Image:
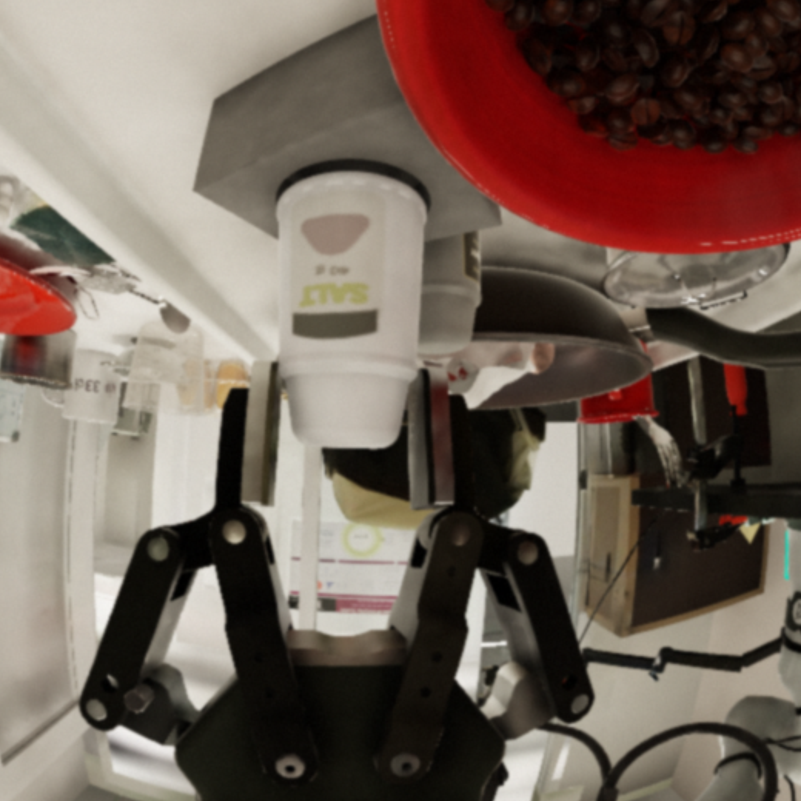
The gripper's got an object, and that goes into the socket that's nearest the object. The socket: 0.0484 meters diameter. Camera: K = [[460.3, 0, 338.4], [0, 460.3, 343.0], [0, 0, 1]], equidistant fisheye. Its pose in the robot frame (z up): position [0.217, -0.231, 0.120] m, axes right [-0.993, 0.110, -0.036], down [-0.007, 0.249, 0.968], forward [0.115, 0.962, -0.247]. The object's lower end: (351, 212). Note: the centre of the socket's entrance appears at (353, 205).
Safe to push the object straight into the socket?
Yes. It's lined up and straight, so slide it straight in.

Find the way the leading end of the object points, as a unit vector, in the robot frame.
[0.00, -0.02, -1.00]

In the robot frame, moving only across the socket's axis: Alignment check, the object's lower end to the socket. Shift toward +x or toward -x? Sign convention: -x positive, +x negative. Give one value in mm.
0.4

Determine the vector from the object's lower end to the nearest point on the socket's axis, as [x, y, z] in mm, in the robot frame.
[-0.4, 0.3, 0.0]

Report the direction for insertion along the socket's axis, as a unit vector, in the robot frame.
[0.00, 0.00, -1.00]

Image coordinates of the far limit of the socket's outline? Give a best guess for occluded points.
(352, 240)

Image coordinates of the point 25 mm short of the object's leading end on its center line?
(349, 287)

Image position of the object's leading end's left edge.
(277, 211)

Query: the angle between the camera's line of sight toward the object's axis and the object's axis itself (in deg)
60

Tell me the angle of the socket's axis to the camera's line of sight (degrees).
58

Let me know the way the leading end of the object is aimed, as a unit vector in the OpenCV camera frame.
[0.03, -0.97, 0.23]

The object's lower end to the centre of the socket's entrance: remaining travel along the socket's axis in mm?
2.7 mm

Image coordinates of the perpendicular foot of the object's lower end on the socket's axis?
(352, 212)

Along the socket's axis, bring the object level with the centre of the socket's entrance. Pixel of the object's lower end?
(351, 204)
